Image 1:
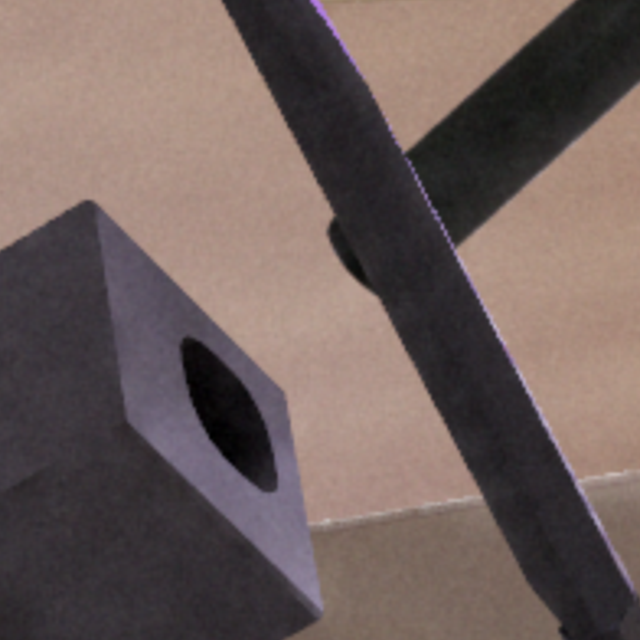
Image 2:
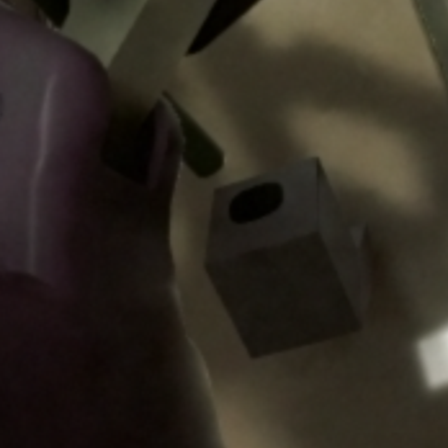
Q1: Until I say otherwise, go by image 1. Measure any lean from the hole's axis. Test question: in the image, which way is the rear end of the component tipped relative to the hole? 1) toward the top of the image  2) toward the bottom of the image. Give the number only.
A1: 1
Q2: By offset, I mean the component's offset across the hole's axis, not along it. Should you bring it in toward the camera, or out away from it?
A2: In toward the camera
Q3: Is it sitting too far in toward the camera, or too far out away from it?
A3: Too far out away from it
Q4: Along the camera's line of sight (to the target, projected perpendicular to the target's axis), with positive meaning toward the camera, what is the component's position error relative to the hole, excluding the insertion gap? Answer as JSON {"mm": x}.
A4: {"mm": -1.6}
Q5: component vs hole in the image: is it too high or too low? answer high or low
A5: high
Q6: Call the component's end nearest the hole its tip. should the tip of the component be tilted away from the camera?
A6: yes
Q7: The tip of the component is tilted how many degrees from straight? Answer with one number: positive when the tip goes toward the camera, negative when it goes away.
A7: +9°
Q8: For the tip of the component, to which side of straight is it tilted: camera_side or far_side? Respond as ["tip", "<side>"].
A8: ["tip", "camera_side"]
